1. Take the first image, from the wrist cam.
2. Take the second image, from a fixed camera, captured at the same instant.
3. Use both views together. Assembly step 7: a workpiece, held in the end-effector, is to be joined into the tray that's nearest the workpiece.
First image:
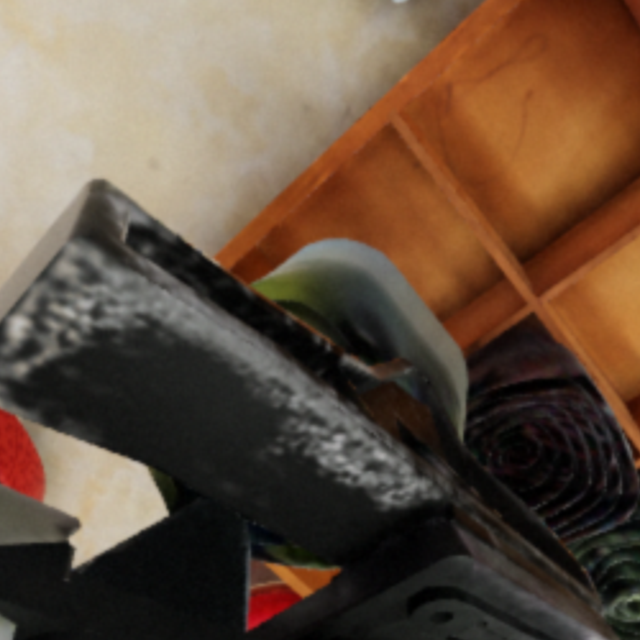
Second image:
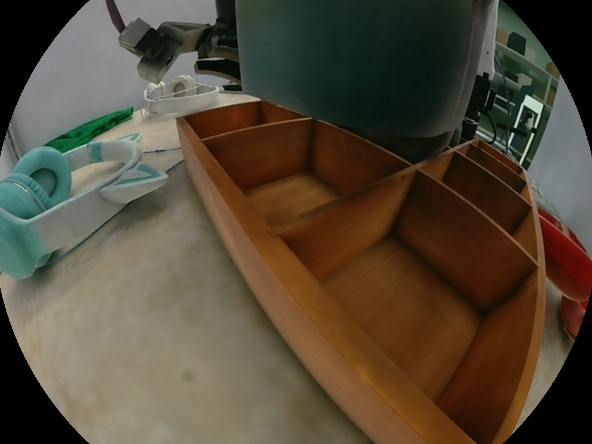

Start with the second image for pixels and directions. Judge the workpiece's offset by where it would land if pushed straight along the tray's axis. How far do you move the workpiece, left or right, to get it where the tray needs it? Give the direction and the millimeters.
21.3 mm left
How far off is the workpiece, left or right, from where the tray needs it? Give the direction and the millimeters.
21.3 mm right
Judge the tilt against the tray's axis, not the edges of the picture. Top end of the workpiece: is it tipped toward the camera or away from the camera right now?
toward
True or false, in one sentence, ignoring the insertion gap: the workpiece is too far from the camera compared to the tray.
False, it is not too far from the camera.
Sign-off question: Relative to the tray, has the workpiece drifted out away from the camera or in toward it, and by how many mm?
In toward the camera, 9.3 mm
